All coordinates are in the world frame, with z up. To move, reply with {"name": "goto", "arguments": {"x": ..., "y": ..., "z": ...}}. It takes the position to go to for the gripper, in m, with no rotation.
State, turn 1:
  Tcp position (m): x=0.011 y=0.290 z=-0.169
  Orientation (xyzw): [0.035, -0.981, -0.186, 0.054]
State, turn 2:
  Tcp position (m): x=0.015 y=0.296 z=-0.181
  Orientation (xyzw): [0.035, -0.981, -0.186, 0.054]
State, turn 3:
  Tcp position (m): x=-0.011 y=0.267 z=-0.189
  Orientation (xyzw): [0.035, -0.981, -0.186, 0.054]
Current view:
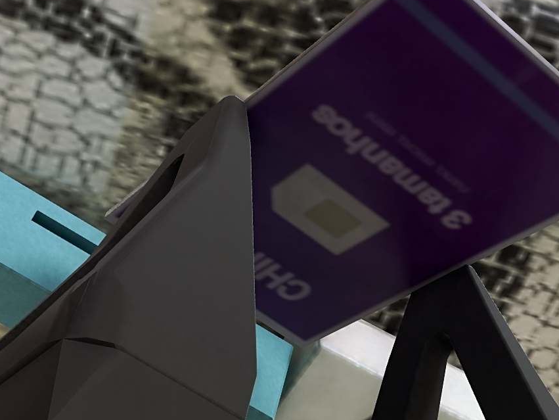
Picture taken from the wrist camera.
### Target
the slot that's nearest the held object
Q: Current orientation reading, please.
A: [0.035, -0.981, -0.186, 0.054]
